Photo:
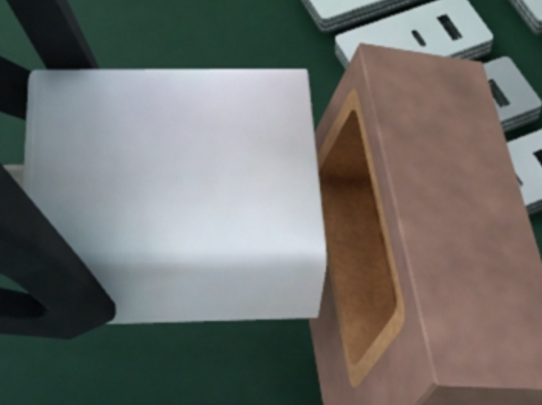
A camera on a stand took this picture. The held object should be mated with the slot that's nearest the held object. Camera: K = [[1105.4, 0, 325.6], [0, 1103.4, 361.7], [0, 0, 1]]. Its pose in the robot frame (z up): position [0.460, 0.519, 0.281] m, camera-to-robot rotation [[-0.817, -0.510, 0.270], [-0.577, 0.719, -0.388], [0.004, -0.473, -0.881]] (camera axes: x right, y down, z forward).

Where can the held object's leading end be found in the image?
[312, 192]

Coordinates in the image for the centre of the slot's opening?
[353, 236]

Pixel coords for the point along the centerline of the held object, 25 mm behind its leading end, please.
[201, 194]

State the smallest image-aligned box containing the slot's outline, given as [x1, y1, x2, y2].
[315, 103, 399, 371]

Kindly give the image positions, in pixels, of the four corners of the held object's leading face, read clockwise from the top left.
[307, 63], [327, 260], [317, 323], [299, 136]

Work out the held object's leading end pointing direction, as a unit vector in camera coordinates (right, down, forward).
[0.99, -0.03, 0.12]

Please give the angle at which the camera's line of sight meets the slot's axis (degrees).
67.3

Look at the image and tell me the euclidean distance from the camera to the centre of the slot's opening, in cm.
24.8 cm

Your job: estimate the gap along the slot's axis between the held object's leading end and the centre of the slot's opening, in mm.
7.4

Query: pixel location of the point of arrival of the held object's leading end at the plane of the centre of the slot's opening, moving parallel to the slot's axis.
[342, 195]

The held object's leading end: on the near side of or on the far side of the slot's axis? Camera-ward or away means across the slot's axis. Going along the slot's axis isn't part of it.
far side

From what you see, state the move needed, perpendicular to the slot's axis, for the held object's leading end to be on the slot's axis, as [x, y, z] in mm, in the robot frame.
[-8.9, 8.6, 1.4]

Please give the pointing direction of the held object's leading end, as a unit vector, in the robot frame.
[-0.76, -0.64, -0.08]

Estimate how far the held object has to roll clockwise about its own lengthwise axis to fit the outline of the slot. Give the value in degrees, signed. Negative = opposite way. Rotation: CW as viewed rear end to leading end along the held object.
-1.5

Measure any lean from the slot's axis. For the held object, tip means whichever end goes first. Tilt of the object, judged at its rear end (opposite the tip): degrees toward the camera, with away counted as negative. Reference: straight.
-14.2°

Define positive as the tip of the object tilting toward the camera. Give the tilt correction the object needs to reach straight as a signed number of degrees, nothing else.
-14.2

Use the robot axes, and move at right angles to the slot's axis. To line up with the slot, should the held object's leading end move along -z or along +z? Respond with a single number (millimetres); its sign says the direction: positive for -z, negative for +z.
-1.4

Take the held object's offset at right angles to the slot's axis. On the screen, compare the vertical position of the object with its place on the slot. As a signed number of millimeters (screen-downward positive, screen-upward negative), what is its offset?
-8.8 mm

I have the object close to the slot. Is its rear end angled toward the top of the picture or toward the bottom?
Bottom

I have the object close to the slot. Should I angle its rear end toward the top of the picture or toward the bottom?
Top

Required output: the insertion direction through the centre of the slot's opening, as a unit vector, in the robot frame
[-0.68, -0.65, -0.34]
